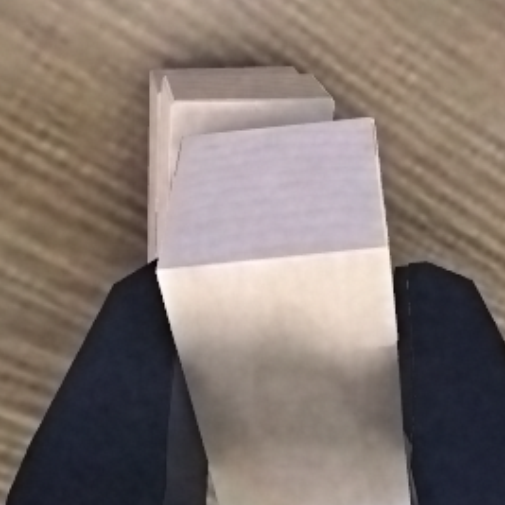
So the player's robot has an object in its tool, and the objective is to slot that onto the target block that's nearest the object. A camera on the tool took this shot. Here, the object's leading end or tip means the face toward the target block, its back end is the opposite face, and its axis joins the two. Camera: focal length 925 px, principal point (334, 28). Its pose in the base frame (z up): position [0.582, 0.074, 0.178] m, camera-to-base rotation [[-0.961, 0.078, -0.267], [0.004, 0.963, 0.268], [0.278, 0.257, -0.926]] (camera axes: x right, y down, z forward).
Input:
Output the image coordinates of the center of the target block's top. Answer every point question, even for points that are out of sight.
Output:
(245, 260)

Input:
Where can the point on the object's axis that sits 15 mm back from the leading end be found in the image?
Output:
(301, 344)

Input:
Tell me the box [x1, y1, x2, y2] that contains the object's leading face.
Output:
[180, 115, 400, 403]

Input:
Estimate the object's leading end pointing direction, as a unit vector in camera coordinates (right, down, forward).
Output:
[-0.03, -0.50, 0.87]

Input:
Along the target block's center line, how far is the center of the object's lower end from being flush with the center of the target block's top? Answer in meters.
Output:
0.012 m

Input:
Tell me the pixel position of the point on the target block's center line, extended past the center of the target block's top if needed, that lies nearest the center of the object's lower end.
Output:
(259, 295)

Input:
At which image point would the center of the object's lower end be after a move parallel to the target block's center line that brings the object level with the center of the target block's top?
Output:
(284, 240)

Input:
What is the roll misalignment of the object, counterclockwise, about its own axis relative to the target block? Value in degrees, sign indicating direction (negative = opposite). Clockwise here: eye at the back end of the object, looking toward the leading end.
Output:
13

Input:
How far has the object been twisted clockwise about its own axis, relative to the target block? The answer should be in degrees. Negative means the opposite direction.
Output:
-13

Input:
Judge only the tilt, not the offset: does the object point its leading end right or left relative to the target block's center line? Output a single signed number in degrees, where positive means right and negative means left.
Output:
18

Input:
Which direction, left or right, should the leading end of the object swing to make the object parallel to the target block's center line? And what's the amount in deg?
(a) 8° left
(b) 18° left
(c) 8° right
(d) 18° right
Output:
b

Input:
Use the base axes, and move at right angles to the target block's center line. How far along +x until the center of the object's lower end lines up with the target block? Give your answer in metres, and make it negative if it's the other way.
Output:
0.007

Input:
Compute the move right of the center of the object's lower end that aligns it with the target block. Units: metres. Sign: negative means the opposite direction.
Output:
-0.008

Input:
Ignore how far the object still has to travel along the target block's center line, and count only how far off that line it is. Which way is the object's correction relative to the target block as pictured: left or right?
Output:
Left

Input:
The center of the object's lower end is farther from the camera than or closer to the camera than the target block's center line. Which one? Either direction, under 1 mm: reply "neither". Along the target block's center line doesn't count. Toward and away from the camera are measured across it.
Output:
neither

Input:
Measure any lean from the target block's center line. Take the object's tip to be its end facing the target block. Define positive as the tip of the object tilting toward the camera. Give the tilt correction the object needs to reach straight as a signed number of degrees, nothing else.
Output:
-9

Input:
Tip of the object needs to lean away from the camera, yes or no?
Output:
Yes

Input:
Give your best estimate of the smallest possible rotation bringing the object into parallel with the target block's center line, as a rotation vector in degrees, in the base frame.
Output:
[14, -14, 0]

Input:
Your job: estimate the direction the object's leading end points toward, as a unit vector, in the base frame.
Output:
[-0.24, -0.25, -0.94]

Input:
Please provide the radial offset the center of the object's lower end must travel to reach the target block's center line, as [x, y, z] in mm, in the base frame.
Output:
[7.2, 3.0, 0.0]

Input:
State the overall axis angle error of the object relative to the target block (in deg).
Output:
20
